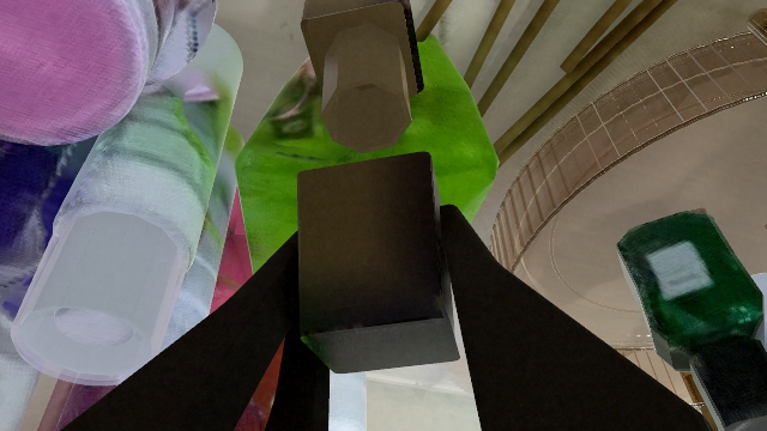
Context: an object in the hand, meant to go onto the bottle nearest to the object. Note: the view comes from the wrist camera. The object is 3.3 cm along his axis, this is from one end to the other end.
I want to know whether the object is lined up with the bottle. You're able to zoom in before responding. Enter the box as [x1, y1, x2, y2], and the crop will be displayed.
[200, 30, 570, 400]
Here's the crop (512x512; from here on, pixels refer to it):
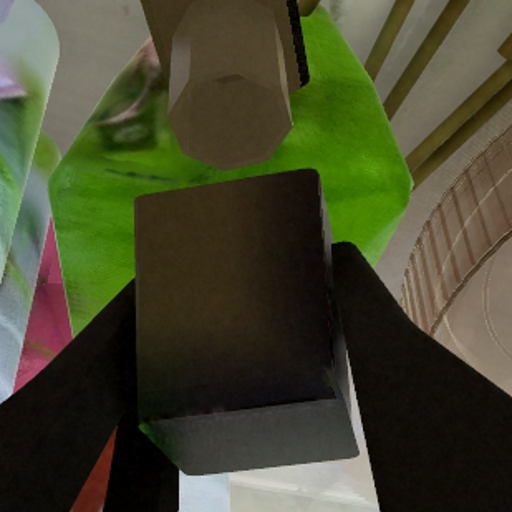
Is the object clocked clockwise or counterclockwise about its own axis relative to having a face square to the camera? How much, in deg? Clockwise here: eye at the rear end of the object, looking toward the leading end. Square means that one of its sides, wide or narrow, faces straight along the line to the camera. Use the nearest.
Counterclockwise, 10°
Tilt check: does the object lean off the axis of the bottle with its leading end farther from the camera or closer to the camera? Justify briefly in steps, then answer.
Leading end at (244, 237)
30 mm back along its center line: (255, 418)
If it were straight, that would be at (251, 390)
The difference has a component of 33.9 px farther from the camera
At about 4.35 px/mm, that's 33.9 / 4.35 = 7.8 mm
Its rear end leans asin(7.8 / 30) = 15° that way, so its leading end points closer to the camera
Answer: Closer
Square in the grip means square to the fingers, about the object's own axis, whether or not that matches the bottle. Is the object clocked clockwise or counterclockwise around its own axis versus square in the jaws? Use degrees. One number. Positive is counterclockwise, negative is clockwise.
0
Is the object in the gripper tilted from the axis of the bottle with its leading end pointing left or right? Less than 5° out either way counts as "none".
none
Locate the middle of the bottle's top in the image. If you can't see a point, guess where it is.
(230, 121)
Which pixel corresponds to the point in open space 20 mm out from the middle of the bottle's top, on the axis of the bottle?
(232, 189)
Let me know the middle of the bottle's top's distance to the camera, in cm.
15.4 cm
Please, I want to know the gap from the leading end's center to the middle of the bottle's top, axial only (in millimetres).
31.9 mm
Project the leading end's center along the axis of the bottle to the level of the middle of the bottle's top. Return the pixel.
(239, 122)
